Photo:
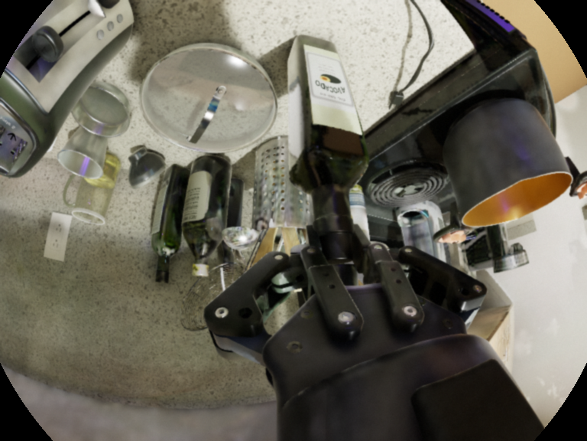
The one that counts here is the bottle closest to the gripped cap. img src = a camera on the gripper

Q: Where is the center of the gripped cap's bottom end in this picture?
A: (335, 266)
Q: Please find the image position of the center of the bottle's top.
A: (335, 261)
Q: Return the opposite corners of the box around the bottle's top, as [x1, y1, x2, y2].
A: [318, 258, 353, 264]
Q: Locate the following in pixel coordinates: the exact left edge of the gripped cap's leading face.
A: (314, 268)
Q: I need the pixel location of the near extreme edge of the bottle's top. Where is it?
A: (335, 259)
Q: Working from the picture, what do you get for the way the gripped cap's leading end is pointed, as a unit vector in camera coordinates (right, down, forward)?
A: [-0.02, -0.94, 0.33]
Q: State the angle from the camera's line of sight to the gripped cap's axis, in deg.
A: 83
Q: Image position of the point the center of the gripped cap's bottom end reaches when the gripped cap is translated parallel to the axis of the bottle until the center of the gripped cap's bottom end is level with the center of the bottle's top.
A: (335, 262)
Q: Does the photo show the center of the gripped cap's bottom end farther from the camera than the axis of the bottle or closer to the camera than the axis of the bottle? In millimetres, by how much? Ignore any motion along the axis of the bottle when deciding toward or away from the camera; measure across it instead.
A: Unclear from this view: somewhere between 15 mm closer and 5 mm farther. A closer look or another angle would help.
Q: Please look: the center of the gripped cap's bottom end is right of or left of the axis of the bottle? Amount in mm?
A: 0 mm
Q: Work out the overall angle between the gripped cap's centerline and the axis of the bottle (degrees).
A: 0
